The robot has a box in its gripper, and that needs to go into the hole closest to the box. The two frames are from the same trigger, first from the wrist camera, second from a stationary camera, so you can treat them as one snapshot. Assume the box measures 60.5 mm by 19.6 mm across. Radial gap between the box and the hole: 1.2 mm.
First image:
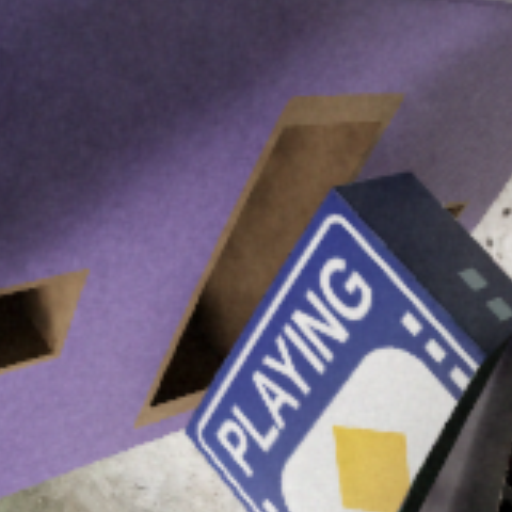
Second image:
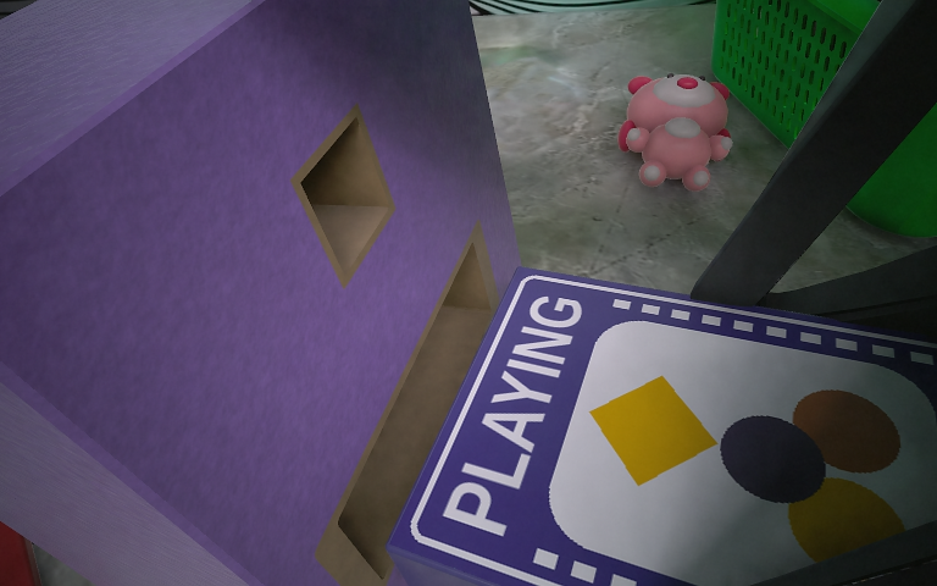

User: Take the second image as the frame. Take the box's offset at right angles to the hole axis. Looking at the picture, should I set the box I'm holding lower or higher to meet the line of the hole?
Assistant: higher
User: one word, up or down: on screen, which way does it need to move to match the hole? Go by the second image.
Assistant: up
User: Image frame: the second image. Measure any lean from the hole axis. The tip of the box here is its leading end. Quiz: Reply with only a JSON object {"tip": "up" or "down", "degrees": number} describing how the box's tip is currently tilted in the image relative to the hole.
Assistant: {"tip": "up", "degrees": 5}
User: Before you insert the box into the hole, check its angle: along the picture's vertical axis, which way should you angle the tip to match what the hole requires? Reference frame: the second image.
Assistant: Down
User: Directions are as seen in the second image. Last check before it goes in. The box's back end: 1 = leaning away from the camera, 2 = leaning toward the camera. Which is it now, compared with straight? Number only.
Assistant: 1
